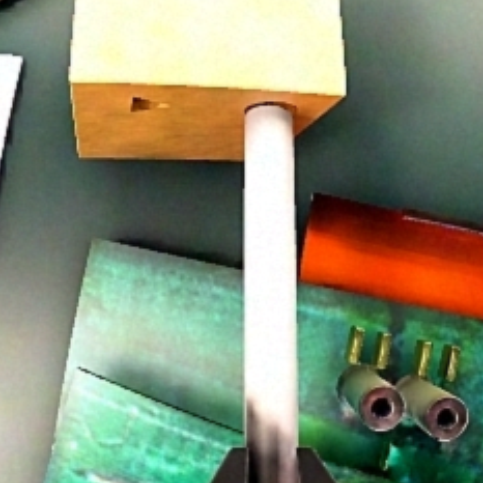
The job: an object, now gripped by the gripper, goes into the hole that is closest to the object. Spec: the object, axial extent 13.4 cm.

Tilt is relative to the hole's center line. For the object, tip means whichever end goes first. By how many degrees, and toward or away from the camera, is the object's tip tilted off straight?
9 degrees, away from the camera.
